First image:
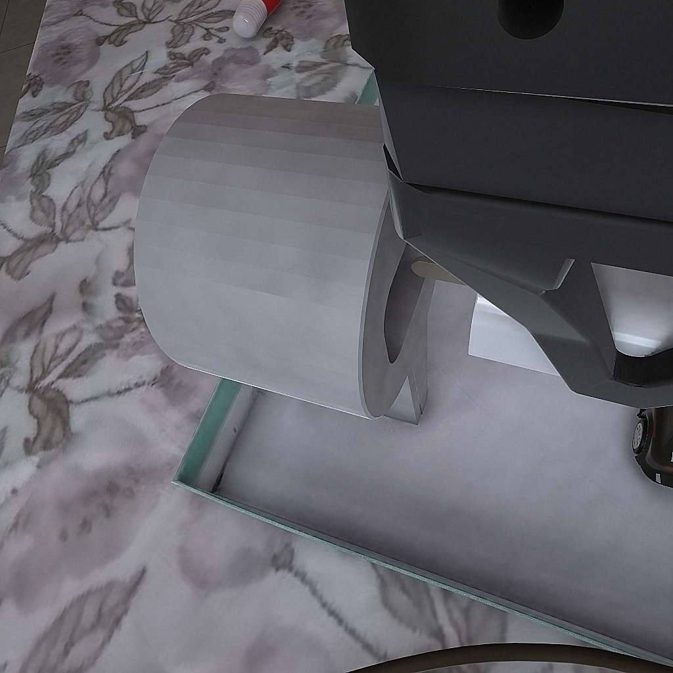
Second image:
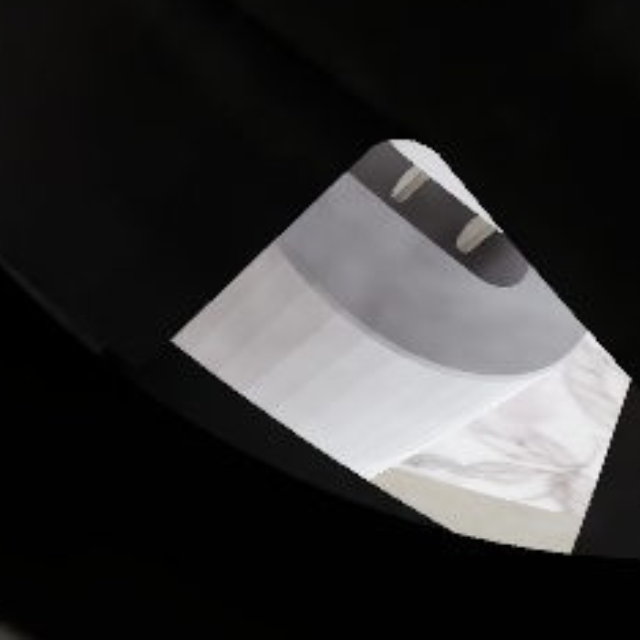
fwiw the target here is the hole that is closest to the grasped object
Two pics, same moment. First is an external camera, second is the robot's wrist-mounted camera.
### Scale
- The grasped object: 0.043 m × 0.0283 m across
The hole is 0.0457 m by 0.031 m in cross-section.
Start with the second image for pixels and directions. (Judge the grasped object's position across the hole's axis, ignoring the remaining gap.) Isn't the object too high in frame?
No

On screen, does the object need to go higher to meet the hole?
Yes

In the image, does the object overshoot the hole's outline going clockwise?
No.

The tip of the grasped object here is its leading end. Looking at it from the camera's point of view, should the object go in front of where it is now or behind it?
behind

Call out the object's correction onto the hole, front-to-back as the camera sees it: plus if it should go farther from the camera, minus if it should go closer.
+14.8 mm

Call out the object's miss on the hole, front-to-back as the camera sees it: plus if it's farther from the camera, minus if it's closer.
-14.8 mm
